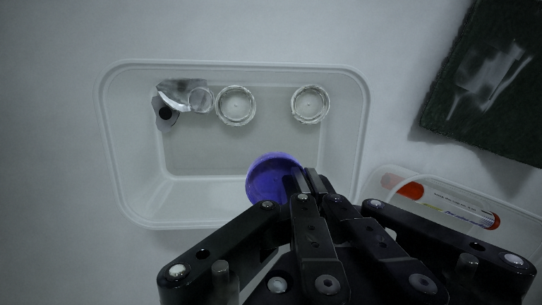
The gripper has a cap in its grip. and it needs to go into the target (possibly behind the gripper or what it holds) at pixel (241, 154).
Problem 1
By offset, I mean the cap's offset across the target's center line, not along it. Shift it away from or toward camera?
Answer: Toward
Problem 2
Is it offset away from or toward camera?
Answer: Away
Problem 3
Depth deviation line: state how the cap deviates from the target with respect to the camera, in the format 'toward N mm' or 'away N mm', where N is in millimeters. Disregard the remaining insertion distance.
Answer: away 18.1 mm
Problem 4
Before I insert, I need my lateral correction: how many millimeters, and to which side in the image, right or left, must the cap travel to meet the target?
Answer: 20.5 mm, left
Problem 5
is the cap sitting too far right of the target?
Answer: yes
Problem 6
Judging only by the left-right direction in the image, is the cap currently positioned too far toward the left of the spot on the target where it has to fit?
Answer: No
